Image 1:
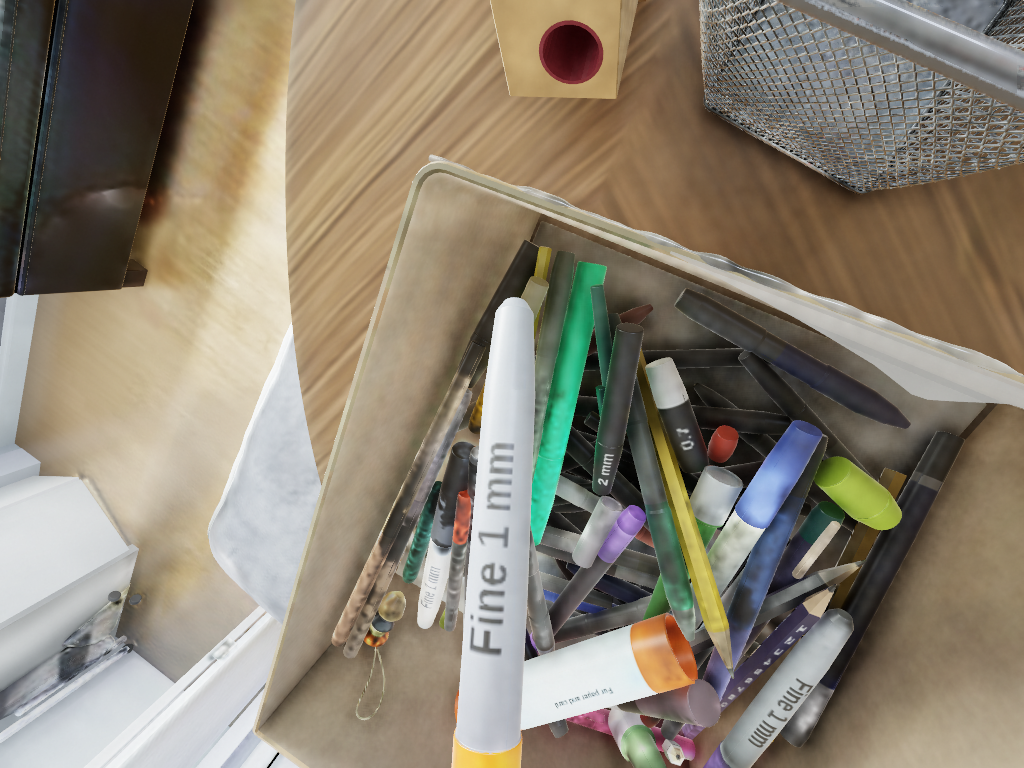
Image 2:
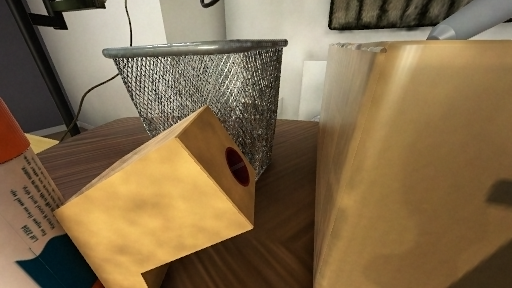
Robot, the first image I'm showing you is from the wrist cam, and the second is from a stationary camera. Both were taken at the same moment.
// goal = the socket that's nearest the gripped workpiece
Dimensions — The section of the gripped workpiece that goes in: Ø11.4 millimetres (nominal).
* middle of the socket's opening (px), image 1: (570, 54)
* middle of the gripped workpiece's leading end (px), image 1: (515, 301)
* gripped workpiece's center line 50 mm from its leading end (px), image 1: (501, 530)
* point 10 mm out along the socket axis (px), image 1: (563, 82)
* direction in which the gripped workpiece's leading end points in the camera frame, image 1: [0.06, -0.97, 0.23]
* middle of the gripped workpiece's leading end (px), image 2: (432, 42)
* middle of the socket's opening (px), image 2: (238, 166)
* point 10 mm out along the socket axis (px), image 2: (258, 156)
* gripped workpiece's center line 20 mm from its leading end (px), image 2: (491, 8)
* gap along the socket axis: 79.9 mm
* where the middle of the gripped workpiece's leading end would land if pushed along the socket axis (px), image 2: (231, 150)
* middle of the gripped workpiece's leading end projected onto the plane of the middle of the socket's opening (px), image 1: (583, 31)
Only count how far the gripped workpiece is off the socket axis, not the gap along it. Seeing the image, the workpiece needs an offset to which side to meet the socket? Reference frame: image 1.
The left
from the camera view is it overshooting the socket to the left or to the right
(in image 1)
to the right
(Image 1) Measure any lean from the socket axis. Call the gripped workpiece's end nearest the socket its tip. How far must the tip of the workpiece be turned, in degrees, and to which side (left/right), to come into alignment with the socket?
10 degrees, right
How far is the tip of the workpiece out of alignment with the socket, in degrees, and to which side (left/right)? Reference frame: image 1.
10 degrees, left
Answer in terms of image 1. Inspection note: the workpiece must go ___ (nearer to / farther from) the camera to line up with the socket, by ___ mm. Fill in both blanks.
Farther from, 7.1 mm
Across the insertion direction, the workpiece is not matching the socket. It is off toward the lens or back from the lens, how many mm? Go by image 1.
Toward the lens, 7.1 mm.
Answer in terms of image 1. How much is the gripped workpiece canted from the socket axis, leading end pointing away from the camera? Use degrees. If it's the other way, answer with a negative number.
1
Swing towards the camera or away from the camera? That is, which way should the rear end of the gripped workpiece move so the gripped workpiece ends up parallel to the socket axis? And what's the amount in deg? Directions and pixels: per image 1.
away, 1 deg
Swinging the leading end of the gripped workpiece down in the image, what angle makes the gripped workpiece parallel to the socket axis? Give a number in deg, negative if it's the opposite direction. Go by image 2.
-3
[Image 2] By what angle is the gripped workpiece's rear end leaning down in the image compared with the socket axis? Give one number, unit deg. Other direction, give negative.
-3
